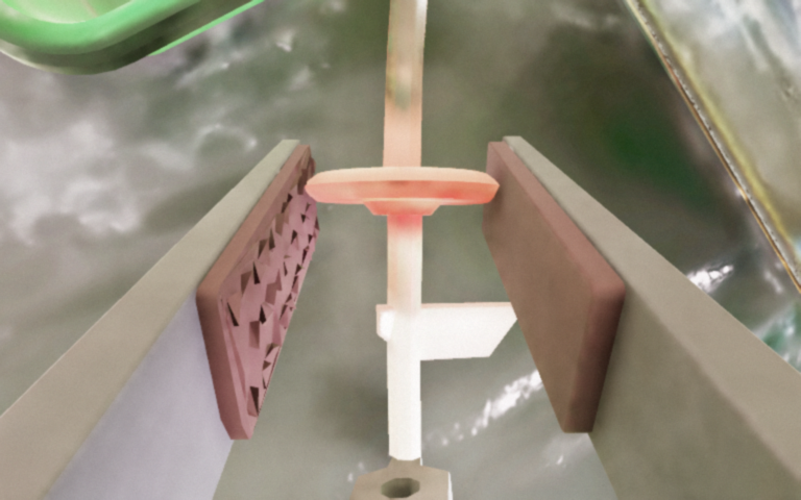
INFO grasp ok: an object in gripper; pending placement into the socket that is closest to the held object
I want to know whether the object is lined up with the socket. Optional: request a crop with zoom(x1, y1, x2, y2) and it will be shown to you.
zoom(270, 230, 540, 500)
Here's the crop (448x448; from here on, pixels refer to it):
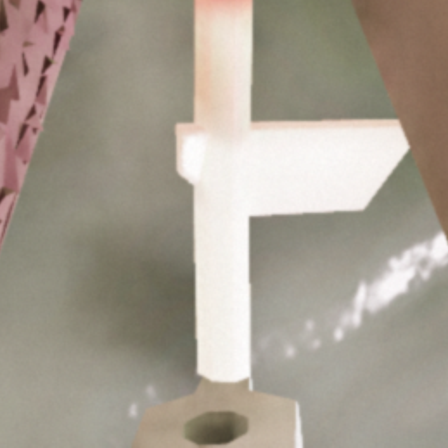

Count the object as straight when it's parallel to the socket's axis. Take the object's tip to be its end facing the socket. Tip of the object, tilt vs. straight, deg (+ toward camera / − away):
-4°

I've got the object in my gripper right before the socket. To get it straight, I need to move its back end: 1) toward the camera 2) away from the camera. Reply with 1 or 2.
2

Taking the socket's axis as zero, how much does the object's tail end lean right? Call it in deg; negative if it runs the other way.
7

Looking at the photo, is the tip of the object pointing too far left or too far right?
It's pointing too far left.

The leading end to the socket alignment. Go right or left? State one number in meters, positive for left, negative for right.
0.0017

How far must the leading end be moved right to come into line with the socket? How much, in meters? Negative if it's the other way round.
-0.0017

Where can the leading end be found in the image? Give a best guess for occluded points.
[223, 370]

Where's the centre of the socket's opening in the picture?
[215, 427]

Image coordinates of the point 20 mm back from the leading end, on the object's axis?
[224, 210]

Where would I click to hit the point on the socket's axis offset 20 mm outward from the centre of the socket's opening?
[197, 266]

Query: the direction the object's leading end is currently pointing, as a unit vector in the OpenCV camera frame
[-0.01, 1.00, 0.06]

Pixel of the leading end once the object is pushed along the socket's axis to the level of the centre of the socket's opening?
[229, 425]
